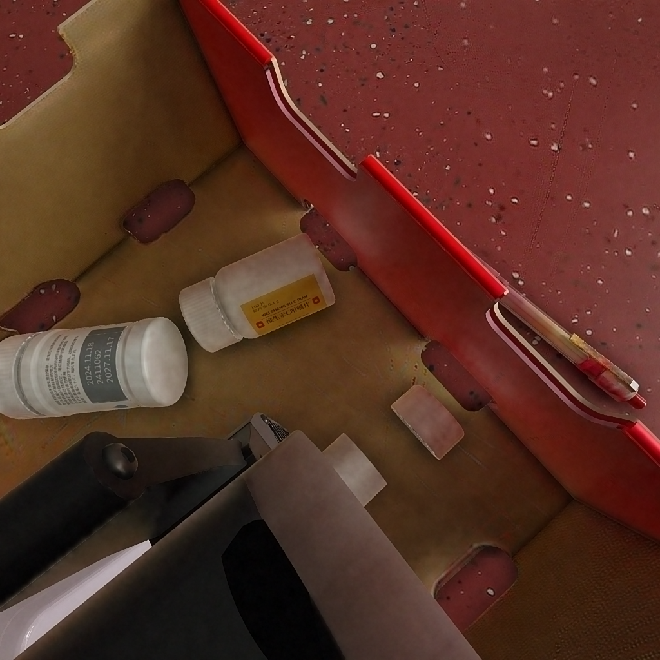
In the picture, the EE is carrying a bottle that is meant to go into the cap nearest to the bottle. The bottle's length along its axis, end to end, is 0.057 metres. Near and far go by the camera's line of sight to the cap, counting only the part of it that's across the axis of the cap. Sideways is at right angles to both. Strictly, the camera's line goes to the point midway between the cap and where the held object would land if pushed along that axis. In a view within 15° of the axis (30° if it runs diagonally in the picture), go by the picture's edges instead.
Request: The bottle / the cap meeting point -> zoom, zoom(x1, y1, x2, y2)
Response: zoom(310, 340, 480, 510)
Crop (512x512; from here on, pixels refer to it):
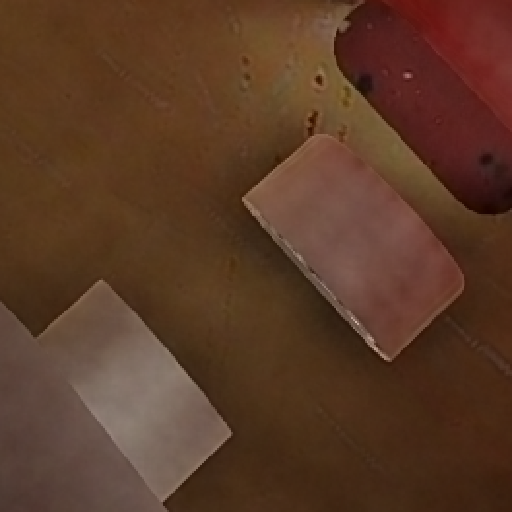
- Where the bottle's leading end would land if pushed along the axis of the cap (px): (286, 244)
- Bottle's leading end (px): (164, 355)
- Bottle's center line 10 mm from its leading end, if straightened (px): (108, 405)

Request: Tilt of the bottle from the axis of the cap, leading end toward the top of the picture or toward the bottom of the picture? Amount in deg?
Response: 1.0° up

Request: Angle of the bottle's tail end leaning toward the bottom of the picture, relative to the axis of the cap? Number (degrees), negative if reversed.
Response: 1.0
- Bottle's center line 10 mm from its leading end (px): (108, 407)

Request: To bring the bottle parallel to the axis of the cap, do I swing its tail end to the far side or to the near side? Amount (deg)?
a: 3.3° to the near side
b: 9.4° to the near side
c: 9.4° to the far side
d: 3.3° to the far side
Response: c

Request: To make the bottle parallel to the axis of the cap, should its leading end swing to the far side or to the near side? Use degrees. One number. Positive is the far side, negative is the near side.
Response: -9.4
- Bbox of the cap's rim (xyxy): [250, 208, 377, 351]
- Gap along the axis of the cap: 22.4 mm
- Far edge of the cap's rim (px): (309, 278)
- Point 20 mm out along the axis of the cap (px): (211, 370)
